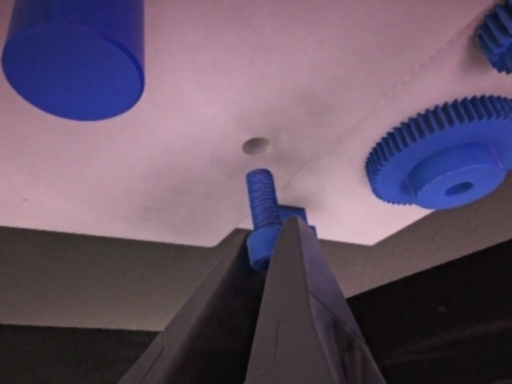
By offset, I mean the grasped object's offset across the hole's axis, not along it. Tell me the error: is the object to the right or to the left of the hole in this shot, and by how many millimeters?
To the left, 0.7 millimeters
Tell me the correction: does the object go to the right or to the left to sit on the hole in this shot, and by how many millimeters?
To the right, 0.7 millimeters
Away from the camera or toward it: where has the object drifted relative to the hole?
Away from it
